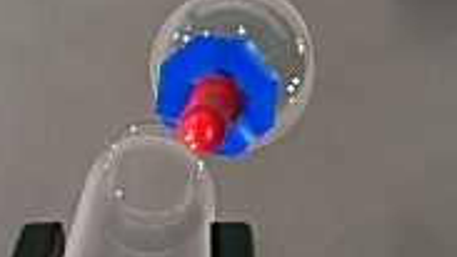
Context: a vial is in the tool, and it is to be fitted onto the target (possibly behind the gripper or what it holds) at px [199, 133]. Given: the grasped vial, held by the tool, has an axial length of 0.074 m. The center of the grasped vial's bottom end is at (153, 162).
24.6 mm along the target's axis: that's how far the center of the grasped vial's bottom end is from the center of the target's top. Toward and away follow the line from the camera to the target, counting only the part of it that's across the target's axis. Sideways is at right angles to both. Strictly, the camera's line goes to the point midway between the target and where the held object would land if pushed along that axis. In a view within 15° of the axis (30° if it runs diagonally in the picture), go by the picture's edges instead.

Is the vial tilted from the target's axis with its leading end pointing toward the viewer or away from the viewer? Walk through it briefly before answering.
Leading end at (153, 162)
30 mm back along its center line: (145, 222)
If it were straight, that would be at (126, 203)
The difference has a component of 6.4 px away from the viewer
At about 4.92 px/mm, that's 6.4 / 4.92 = 1.3 mm
Its back end leans asin(1.3 / 30) = 2° that way, so its leading end points toward the viewer
Answer: toward
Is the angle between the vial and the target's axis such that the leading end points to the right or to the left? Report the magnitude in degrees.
10° left
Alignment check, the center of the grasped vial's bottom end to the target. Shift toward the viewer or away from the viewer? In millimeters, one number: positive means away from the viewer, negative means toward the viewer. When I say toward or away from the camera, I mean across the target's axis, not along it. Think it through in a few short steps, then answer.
Leading end at (153, 162), target at (199, 133)
Gap along the axis ≈ 24.6 mm
Pushed straight on, it lands at (170, 137)
Its miss has a component of 18.5 px away from the viewer
Scale that way ≈ 3.84 px/mm
Offset = 18.5 / 3.84 = 4.8 mm
Answer: -4.8
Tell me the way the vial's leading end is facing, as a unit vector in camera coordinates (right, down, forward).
[0.01, -0.22, 0.98]
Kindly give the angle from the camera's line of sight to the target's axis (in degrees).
15
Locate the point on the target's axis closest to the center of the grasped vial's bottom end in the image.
(185, 158)
